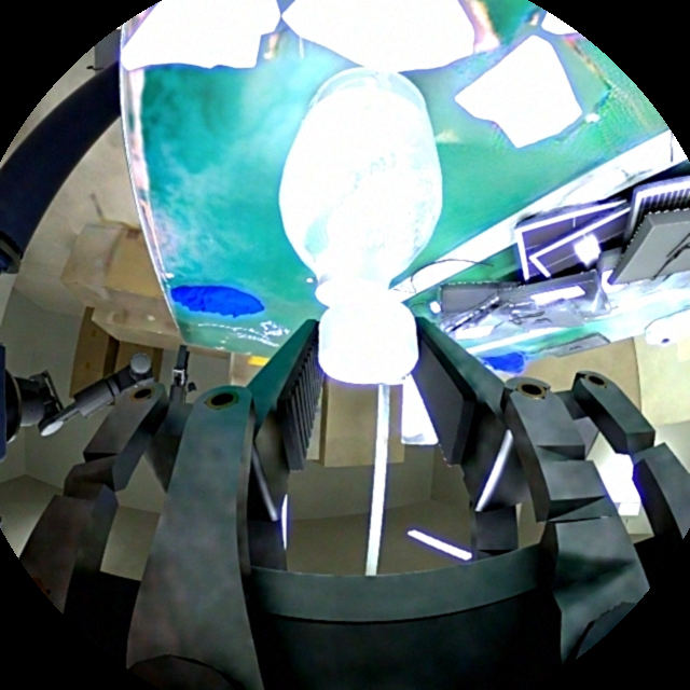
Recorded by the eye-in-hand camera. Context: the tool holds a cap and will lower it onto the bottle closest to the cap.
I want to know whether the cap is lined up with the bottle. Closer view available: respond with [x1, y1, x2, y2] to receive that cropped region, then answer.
[260, 240, 450, 430]
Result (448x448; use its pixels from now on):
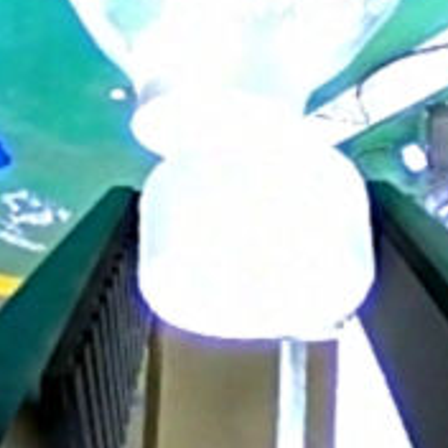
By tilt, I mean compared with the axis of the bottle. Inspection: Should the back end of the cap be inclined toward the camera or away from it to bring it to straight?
The back end should be inclined 13° away from the camera.
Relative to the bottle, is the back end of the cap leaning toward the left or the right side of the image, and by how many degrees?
Toward the right side, 3 degrees
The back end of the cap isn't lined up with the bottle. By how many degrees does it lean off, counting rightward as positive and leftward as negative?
+3°
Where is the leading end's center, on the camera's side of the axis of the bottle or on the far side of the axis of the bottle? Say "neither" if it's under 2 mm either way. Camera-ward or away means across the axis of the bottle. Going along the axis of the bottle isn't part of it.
camera's side
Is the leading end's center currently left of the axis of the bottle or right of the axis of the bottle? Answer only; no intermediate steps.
right
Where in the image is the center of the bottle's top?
(218, 132)
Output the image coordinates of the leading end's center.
(253, 200)
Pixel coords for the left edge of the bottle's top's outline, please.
(133, 129)
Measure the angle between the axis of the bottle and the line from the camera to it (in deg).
64
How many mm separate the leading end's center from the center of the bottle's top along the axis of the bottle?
15 mm
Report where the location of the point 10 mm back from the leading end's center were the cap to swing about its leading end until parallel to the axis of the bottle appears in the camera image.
(251, 261)
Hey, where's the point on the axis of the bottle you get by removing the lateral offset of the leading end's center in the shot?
(214, 210)
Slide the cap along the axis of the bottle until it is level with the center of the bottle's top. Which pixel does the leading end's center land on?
(255, 118)
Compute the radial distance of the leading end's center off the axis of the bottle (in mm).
9
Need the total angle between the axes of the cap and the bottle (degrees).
14
